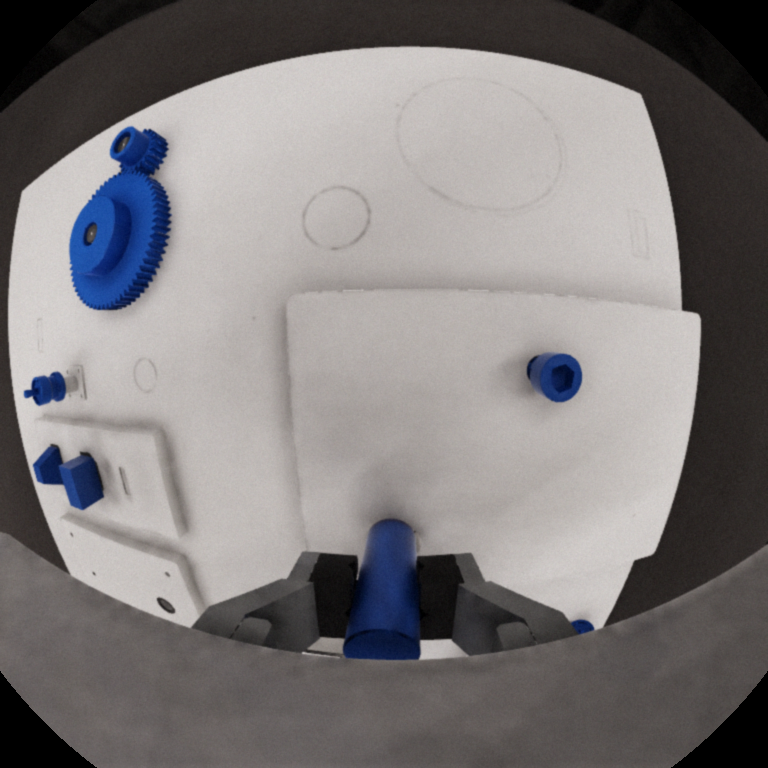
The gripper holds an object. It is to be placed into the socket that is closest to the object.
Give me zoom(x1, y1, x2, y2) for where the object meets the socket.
zoom(230, 440, 460, 670)
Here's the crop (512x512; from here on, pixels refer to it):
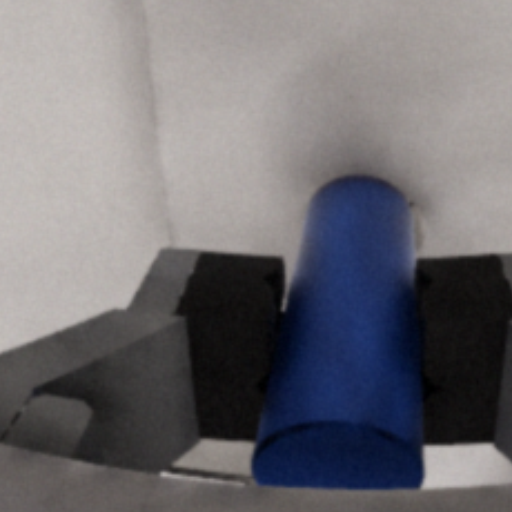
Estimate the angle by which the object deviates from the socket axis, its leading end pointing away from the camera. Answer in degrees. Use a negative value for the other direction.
5
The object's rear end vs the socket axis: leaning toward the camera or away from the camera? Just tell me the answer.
Toward
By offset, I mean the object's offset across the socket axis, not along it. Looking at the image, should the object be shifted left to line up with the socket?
No
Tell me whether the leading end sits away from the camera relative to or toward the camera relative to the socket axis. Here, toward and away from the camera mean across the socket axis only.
Toward
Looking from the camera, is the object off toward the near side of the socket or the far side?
Near side
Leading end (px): (359, 219)
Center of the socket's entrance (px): (369, 231)
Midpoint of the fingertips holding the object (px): (349, 298)
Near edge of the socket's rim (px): (372, 187)
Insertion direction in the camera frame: [0.06, -0.16, 0.99]
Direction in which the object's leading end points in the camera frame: [0.06, -0.07, 1.00]
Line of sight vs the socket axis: 37°
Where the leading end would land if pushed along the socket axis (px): (359, 213)
